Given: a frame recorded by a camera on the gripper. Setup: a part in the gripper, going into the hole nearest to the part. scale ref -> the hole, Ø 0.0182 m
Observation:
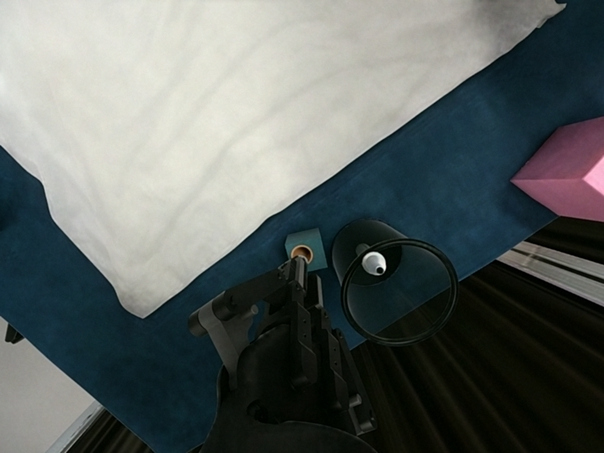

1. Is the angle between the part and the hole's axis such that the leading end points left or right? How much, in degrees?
Hard to tell from this view: probably between 29.0 degrees left and 15.0 degrees right. I'd look again from closer, or from another side.
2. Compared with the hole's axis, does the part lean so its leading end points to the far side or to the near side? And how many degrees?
Unclear from this view: somewhere between 45.0 degrees to the near side and 1.0 degrees to the near side. A closer look or another angle would help.
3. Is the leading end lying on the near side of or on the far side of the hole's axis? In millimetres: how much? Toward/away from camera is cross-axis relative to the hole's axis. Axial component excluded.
Far side, 5 mm
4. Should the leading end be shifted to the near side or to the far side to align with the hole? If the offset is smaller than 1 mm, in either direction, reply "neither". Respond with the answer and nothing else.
Near side
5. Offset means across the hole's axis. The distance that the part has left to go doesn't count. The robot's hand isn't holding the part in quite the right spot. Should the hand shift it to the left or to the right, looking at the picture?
It should shift it to the right.
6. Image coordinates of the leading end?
(299,261)
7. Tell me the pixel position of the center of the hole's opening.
(301,255)
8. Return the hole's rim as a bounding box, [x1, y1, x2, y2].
[292, 246, 311, 264]
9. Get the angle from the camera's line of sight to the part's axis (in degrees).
34.9 degrees
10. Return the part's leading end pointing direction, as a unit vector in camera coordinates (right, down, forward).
[0.03, -0.44, 0.90]
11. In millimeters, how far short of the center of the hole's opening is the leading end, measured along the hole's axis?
Hard to tell at this size: probably 0 to 13 mm. A closer look would settle it.
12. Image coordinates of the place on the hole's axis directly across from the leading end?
(301,257)
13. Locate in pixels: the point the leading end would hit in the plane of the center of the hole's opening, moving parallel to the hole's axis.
(299,260)
